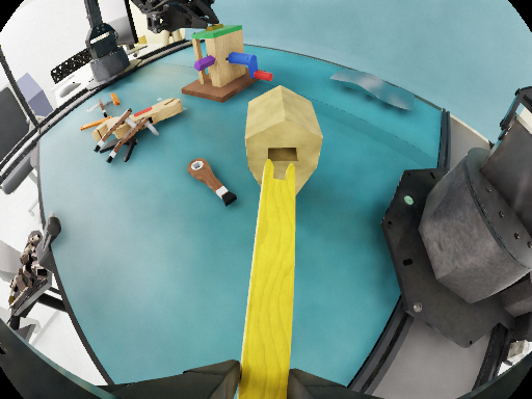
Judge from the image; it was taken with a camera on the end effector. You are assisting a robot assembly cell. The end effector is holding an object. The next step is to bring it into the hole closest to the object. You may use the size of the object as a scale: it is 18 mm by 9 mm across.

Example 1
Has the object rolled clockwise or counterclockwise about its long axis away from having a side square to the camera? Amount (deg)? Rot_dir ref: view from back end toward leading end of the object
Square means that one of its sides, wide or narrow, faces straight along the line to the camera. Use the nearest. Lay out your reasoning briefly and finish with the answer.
Across its leading end, its midline runs from (266,162) to (292,167)
Square to the camera, that would run from (266,163) to (292,165)
So it's rolled about 9° clockwise
So: clockwise, 9°
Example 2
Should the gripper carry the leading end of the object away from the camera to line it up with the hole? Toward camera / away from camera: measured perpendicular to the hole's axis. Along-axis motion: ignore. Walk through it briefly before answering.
Leading end at (279,164), hole at (283,154)
Gap along the axis ≈ 17.3 mm
Pushed straight in, it lands at (277,146)
Its miss has a component of 8.5 px toward the camera
Scale that way ≈ 1.08 px/mm
Offset = 8.5 / 1.08 = 7.9 mm
So: yes
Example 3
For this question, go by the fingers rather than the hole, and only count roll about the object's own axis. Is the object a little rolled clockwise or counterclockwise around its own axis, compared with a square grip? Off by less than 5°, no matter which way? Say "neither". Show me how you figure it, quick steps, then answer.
Across its leading end, its midline runs from (266,162) to (292,167)
Square in the fingers, that would run from (266,163) to (292,165)
So it's rolled about 8° clockwise
So: clockwise
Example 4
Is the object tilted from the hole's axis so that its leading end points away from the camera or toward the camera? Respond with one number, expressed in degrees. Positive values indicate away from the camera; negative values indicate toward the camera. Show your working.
If it were straight, the object would be seen about 46° from end-on
It's seen about 44° from end-on
Its back end leans 46 - 44 = 2° toward the camera, so its leading end points away from the camera
So: 2
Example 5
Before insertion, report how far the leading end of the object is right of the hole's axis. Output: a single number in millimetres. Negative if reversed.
-3.5
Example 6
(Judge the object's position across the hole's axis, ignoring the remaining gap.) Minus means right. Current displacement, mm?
3.5 mm
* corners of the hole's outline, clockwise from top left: (267,147), (300,147), (298,160), (268,161)
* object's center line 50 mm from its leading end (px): (274,237)
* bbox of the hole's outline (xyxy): [267, 147, 300, 161]
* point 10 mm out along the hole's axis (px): (284,164)
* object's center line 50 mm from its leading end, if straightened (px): (283,239)
